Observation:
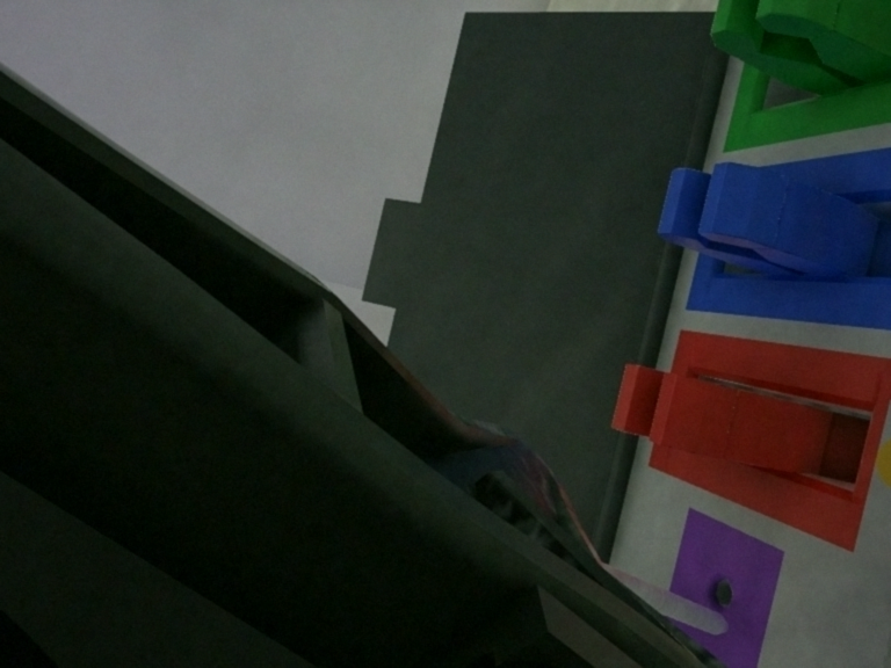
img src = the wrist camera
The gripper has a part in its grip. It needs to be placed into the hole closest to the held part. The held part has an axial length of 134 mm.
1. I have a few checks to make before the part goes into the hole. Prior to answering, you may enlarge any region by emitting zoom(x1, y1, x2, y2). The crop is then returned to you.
zoom(590, 438, 820, 668)
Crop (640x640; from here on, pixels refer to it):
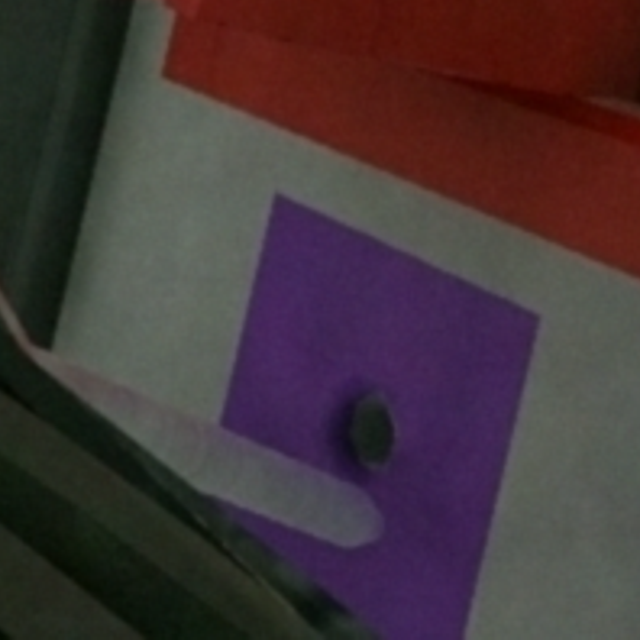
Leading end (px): [370, 525]
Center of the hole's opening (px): [353, 430]
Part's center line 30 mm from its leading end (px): [187, 449]
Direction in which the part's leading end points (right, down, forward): [0.69, 0.42, 0.59]
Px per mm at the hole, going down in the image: 11.6
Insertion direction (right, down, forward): [0.91, 0.21, 0.37]
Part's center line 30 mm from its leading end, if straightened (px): [82, 500]
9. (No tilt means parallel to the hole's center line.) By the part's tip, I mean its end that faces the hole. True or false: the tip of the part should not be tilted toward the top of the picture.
False
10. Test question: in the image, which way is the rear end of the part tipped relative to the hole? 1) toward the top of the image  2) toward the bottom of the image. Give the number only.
1
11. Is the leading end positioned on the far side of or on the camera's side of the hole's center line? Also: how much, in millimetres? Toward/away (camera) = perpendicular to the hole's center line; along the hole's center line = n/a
Camera's side, 7.7 mm
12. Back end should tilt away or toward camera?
away
